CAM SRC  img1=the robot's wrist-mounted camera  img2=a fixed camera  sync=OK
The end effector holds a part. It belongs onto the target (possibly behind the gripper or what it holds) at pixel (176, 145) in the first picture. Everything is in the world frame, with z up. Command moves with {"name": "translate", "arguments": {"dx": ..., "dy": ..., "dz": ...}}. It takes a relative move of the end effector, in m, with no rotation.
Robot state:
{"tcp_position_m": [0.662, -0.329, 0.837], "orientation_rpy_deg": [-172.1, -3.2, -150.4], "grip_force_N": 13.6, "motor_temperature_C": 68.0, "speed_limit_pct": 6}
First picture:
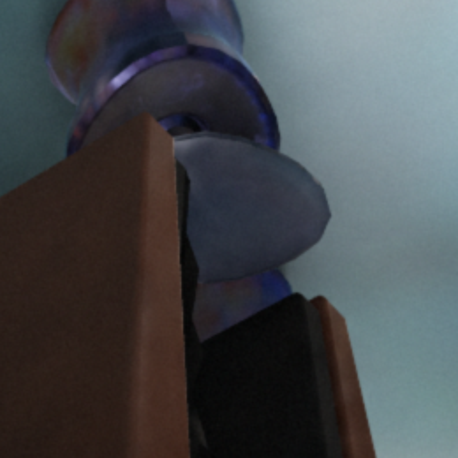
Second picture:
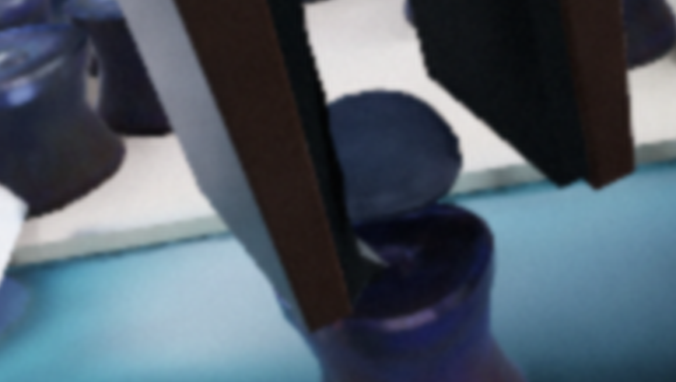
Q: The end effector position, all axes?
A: [0.662, -0.329, 0.837]

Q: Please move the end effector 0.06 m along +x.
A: {"name": "translate", "arguments": {"dx": 0.060, "dy": 0.000, "dz": 0.000}}
